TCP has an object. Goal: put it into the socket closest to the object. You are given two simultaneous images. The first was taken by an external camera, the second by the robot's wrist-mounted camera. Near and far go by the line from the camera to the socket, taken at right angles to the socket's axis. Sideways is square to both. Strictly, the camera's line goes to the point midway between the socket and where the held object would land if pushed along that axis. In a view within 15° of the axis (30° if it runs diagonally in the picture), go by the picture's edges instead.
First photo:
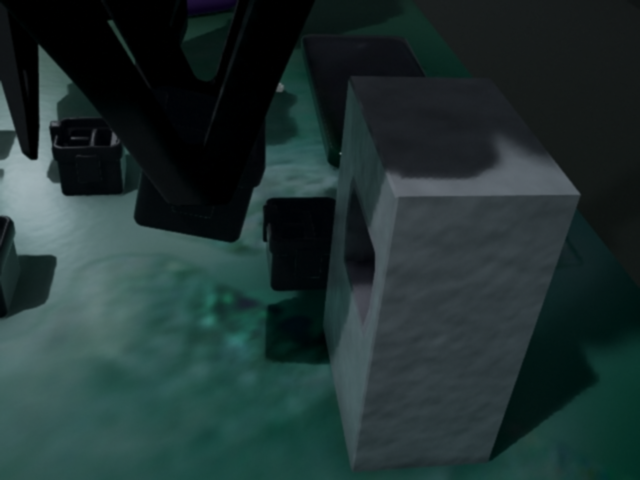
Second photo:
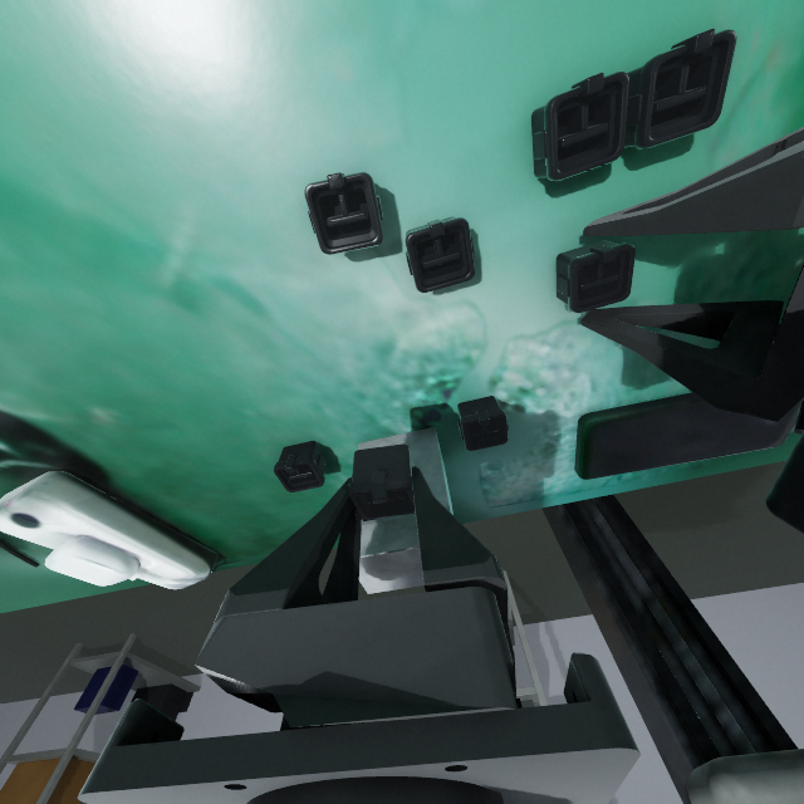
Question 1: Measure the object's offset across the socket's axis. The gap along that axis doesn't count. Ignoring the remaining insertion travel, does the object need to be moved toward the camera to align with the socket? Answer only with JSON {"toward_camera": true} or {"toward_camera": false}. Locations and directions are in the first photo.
{"toward_camera": false}

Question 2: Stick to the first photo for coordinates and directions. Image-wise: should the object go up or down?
Down

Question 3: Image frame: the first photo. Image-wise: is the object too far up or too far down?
Too far up

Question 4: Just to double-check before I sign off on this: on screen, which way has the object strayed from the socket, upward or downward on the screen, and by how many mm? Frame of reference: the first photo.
Upward, 21.1 mm

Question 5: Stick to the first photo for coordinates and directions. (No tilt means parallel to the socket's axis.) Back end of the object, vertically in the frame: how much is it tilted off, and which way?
12.0°, up

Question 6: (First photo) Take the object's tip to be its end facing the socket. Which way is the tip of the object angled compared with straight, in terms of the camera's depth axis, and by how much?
Away from the camera, 4.2°
